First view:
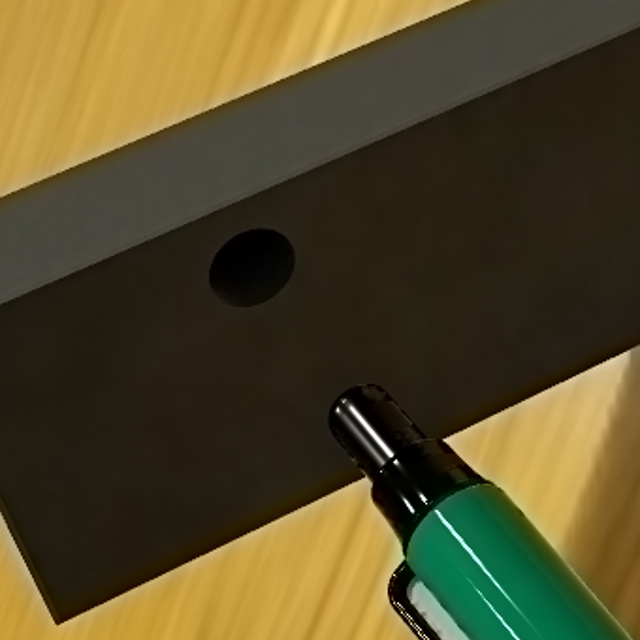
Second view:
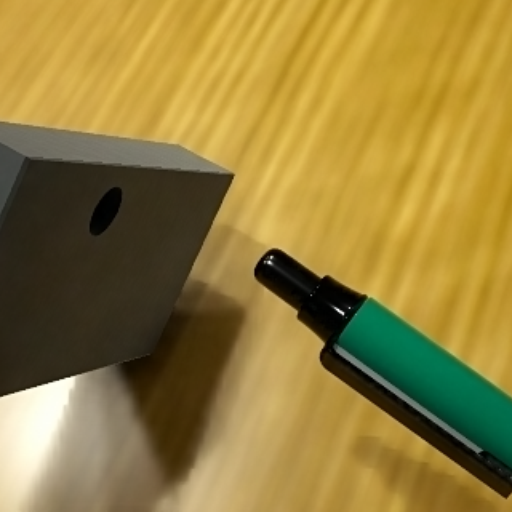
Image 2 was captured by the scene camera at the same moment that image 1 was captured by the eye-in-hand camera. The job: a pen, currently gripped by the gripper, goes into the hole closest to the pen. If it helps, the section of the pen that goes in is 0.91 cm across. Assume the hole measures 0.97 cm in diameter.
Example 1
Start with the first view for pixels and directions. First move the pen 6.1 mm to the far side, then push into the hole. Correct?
Not yet. Tilt the pen's tail end 2.5° left and 9.7° to the near side, pivoting on its leading end. Then make that move, and slide it straight in.
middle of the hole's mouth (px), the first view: (252, 268)
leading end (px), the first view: (350, 402)
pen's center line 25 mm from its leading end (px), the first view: (497, 577)
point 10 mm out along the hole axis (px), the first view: (293, 322)
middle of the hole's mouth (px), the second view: (106, 211)
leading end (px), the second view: (261, 259)
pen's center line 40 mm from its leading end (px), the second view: (459, 402)
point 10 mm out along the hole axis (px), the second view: (153, 237)
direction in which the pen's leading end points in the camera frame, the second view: [-0.81, -0.57, 0.15]
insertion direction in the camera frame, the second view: [-0.86, -0.45, 0.26]
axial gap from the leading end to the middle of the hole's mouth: 29.8 mm
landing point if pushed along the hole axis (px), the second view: (114, 181)
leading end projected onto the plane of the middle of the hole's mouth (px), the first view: (222, 233)
